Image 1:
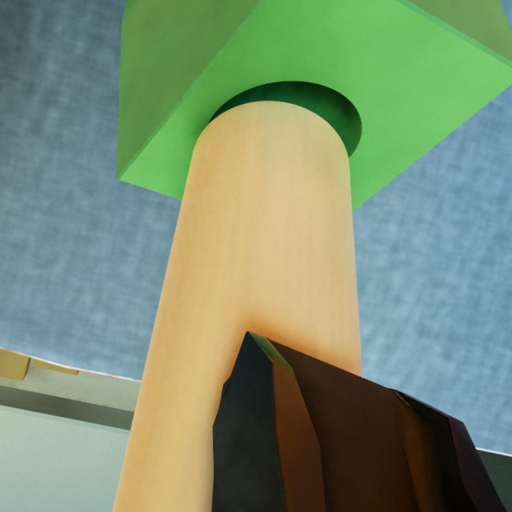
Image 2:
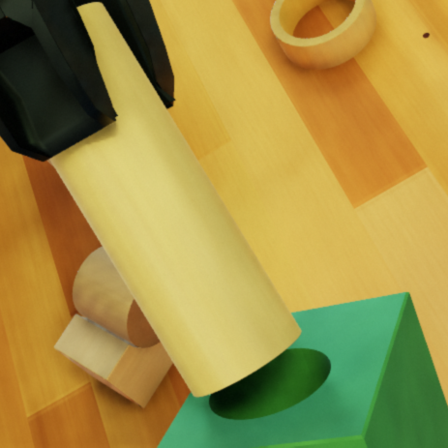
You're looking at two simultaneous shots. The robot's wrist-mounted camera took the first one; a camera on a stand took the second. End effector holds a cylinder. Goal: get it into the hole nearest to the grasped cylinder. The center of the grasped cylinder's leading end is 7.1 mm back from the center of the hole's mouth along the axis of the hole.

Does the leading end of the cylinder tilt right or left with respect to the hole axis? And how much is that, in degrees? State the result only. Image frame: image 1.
Right, 6°

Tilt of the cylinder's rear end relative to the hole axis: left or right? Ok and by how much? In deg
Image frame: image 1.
Left, 6°

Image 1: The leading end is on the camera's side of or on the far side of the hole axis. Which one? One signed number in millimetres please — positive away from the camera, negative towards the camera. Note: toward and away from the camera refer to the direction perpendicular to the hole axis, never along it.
0.1

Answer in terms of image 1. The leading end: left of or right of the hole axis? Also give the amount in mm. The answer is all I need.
Left, 3.2 mm

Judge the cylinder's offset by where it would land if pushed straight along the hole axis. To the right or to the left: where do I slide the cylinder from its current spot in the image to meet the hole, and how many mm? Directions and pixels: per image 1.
To the right, 3.2 mm

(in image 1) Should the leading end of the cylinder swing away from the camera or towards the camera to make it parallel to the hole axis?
Towards

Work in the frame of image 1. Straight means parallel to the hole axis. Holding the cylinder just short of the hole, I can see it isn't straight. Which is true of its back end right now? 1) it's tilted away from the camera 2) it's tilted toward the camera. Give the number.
2
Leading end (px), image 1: x=270, y=169
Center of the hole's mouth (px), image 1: x=283, y=138
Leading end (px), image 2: x=247, y=362
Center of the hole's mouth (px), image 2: x=269, y=382
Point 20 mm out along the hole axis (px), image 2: x=240, y=308
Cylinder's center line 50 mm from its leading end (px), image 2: x=135, y=179
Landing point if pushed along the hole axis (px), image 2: x=257, y=388
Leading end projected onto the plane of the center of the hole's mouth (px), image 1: x=266, y=141
